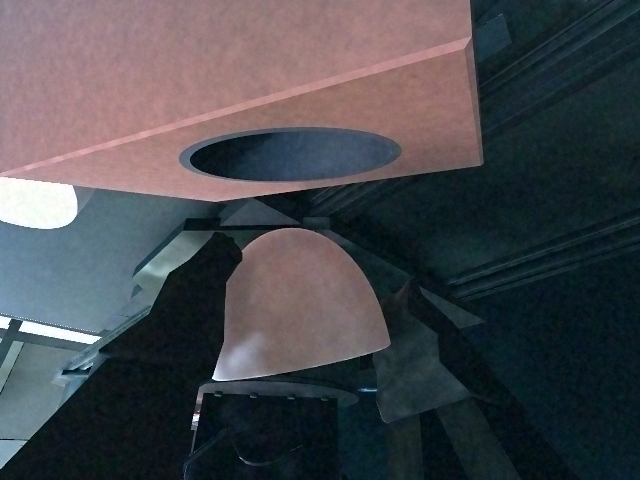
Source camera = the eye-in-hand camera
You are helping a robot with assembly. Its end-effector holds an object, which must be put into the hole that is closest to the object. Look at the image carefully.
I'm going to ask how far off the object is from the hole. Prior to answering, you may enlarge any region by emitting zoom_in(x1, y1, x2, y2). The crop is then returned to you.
zoom_in(80, 100, 460, 480)
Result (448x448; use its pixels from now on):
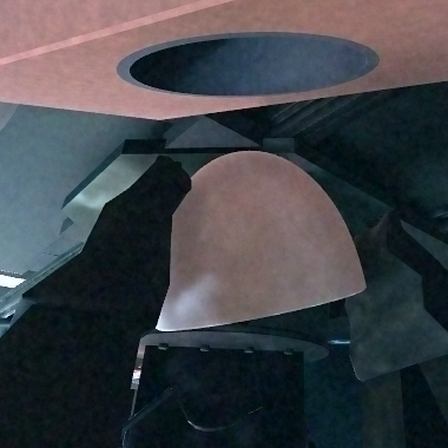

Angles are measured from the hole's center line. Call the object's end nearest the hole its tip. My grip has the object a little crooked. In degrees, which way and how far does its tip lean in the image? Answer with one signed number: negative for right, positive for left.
6°

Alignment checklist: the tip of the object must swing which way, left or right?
right

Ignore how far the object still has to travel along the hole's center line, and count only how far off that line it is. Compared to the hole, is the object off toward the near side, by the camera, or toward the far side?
Toward the far side, 11.1 mm.

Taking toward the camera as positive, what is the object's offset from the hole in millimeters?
-11.1 mm

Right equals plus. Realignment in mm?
3.1 mm

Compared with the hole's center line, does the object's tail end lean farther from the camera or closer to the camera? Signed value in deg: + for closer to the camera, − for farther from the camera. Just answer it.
14

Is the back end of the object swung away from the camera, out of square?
No
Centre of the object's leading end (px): [238, 154]
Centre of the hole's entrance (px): [251, 74]
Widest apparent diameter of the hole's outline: 238 px
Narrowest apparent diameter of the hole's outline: 58 px
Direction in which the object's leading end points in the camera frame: [-0.18, -0.95, 0.24]
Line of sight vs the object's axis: 73°
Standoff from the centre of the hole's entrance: 13.3 mm
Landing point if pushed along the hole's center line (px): [235, 88]
